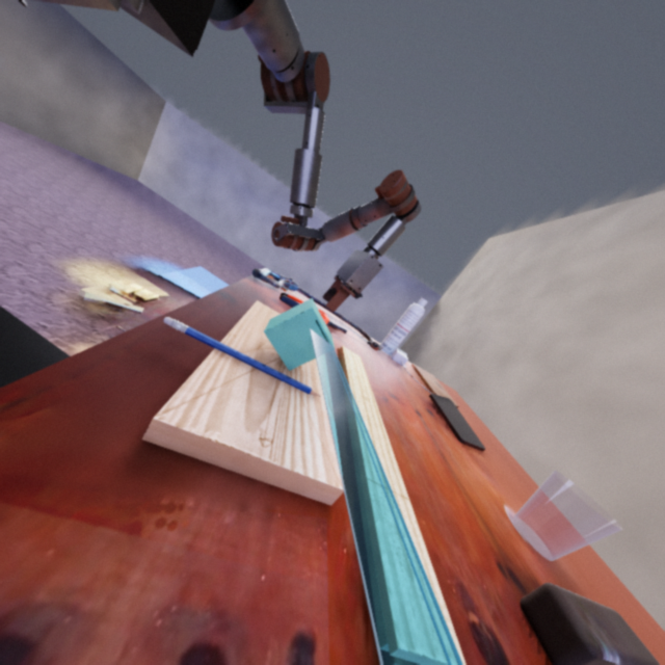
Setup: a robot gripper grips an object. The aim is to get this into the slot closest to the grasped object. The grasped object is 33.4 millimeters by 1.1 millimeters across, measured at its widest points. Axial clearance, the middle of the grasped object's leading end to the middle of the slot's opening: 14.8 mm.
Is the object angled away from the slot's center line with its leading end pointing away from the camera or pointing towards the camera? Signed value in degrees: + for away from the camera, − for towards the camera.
0
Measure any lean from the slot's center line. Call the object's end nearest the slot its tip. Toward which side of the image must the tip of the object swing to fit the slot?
Right
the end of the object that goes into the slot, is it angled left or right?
left
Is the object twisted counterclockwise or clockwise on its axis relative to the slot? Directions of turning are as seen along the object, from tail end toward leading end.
Counterclockwise
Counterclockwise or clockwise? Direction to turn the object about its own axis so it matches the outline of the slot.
Clockwise
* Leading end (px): (321, 337)
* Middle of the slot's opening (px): (322, 332)
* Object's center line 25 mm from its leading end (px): (324, 347)
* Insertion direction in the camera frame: [-0.09, -0.36, 0.93]
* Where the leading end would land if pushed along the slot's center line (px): (320, 332)
